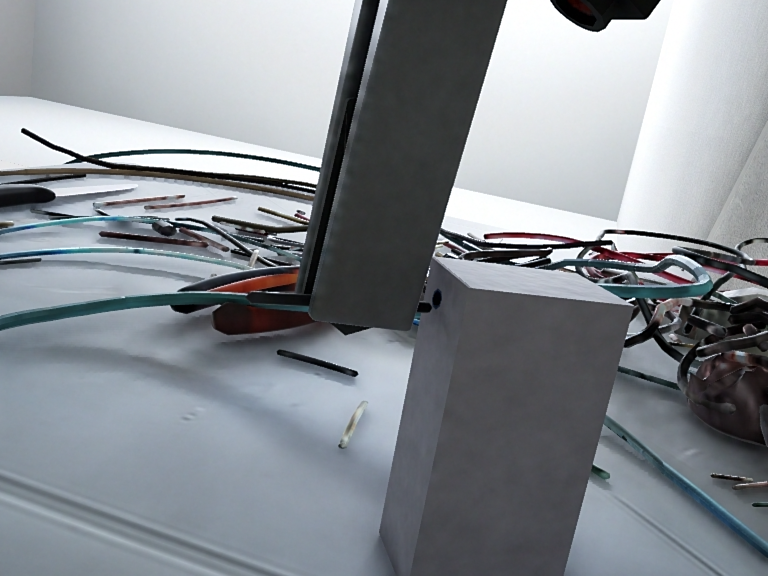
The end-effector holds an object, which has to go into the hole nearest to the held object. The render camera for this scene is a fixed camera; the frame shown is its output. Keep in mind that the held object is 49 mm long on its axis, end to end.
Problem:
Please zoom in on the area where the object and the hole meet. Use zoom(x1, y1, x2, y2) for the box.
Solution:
zoom(370, 260, 470, 360)
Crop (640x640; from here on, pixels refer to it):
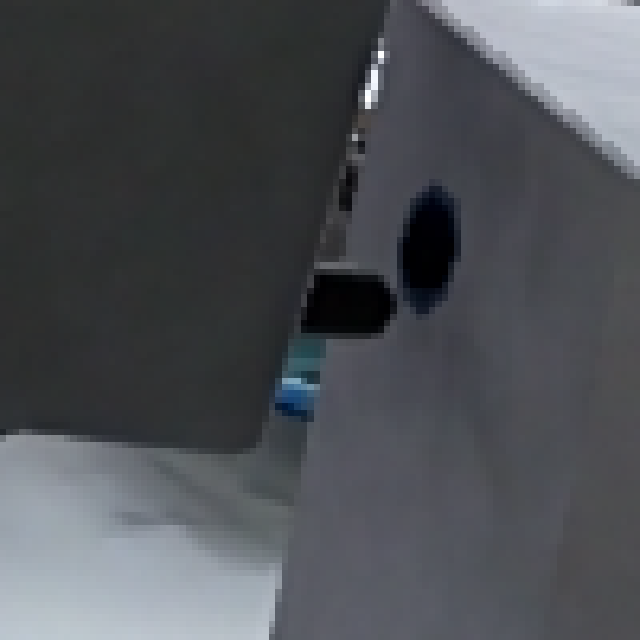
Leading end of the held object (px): (400, 306)
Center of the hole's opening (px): (428, 249)
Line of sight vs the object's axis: 64 degrees
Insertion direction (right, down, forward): [0.96, 0.10, 0.27]
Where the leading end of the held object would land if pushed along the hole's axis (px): (430, 309)
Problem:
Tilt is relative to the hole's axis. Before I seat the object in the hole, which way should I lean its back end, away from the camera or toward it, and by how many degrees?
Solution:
Away from the camera, by 7 degrees.
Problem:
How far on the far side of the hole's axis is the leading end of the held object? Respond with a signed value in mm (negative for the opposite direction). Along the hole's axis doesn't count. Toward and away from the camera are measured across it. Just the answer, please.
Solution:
-1.0
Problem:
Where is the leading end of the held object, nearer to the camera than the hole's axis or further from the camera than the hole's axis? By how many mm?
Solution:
Nearer, 1.0 mm
